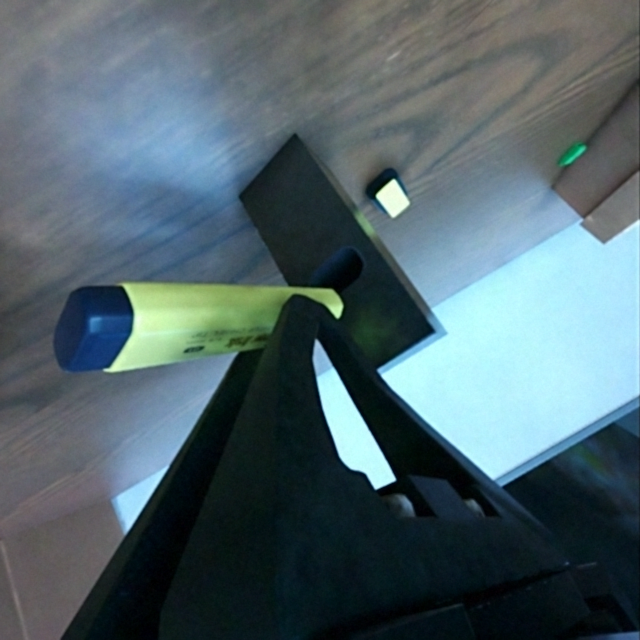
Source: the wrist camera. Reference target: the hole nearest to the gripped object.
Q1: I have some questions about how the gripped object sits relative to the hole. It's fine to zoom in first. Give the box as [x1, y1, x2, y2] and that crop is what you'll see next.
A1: [80, 130, 470, 520]
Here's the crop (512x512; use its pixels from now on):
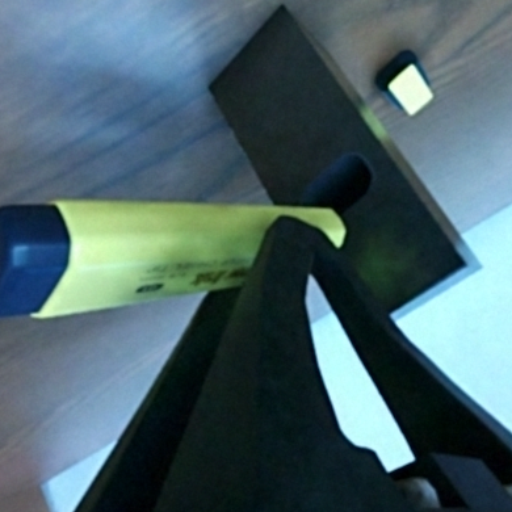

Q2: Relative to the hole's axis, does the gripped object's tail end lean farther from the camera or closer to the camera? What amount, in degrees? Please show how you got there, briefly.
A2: Leading end at x=313, y=242
50 mm back along its center line: x=176, y=252
If it were straight, that would be at x=191, y=225
The difference has a component of 9.6 px farther from the camera
At about 3.56 px/mm, that's 9.6 / 3.56 = 2.7 mm
Its tail end leans asin(2.7 / 50) = 3° that way, so its leading end points closer to the camera
Answer: 3° farther
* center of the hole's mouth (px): x=335, y=190
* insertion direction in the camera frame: [0.49, 0.05, 0.87]
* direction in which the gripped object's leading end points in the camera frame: [0.56, -0.05, 0.83]
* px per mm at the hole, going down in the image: 3.0
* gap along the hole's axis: 11.5 mm
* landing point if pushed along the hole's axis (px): x=329, y=244
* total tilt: 8°
